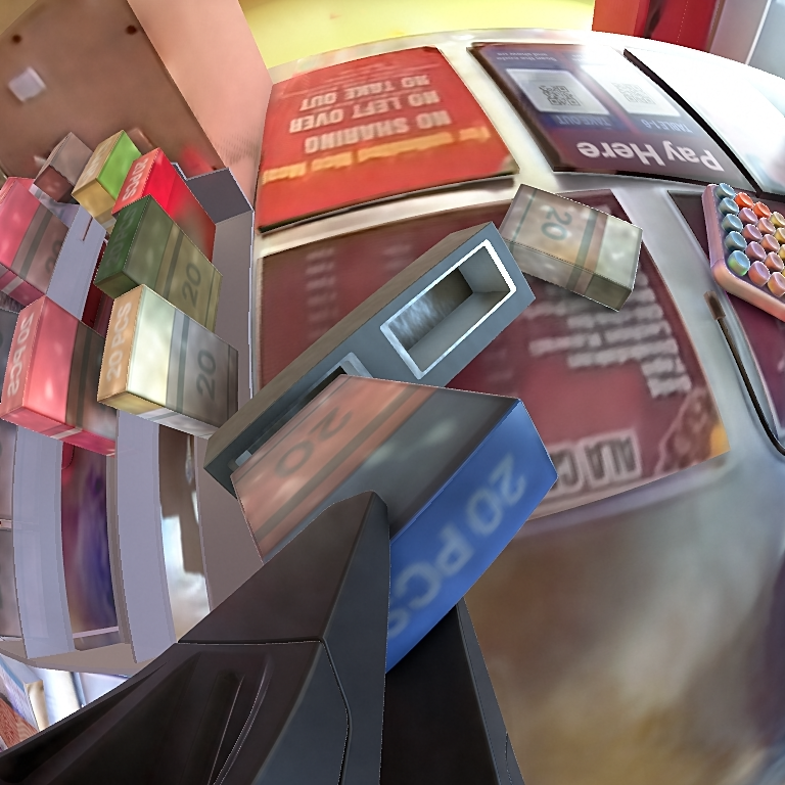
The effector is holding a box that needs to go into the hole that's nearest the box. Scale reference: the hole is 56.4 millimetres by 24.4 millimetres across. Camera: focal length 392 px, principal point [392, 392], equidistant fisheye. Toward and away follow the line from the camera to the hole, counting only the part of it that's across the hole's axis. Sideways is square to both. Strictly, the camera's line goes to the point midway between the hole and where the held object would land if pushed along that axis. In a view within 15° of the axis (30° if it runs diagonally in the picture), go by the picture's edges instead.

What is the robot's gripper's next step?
Tilt the box's rear end 8° left, pivoting on its leading end. Roll it 2° counterclockwise, as seen from its rear end. Shift the box 4.2 mm right and 0.7 mm to the near side. Then guide it straight in.
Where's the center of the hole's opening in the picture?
[311, 433]
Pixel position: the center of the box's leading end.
[305, 446]
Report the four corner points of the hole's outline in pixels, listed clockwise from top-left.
[234, 461], [347, 359], [385, 406], [279, 503]
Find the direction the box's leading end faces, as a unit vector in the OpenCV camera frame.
[-0.48, -0.09, 0.87]
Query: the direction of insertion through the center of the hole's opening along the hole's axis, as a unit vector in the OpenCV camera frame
[-0.38, -0.19, 0.91]
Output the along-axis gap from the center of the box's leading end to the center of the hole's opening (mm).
6.3
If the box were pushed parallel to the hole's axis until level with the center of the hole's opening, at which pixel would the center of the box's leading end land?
[302, 441]
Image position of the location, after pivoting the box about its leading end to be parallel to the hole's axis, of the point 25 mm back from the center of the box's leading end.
[320, 472]
